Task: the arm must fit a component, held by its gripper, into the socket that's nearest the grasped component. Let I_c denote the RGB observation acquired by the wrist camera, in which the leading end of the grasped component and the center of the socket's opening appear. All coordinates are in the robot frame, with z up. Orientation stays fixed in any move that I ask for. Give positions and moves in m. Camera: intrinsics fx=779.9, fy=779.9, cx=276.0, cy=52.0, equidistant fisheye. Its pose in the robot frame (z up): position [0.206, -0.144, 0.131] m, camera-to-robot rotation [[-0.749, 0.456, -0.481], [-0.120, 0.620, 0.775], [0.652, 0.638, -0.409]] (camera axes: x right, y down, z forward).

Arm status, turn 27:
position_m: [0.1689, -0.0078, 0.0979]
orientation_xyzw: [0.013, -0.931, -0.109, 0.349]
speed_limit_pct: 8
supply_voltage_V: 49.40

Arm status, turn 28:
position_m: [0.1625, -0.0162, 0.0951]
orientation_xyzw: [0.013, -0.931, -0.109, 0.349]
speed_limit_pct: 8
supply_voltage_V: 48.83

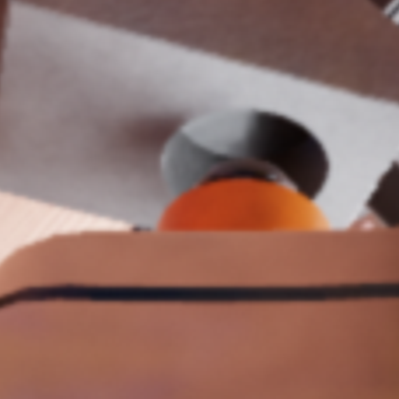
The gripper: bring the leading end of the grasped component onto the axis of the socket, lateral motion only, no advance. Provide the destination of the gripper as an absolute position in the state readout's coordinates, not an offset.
[0.1626, -0.0163, 0.0950]

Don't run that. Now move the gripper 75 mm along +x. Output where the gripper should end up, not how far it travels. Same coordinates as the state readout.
[0.2375, -0.0162, 0.0951]

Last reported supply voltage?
48.83 V

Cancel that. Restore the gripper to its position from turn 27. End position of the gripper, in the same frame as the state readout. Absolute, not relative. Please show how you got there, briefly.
Now at [0.1625, -0.0162, 0.0951]
Move by [0.0064, 0.0084, 0.0028]
x: 0.1625 + 0.0064 = 0.1689
y: -0.0162 + 0.0084 = -0.0078
z: 0.0951 + 0.0028 = 0.0979
Answer: [0.1689, -0.0078, 0.0979]
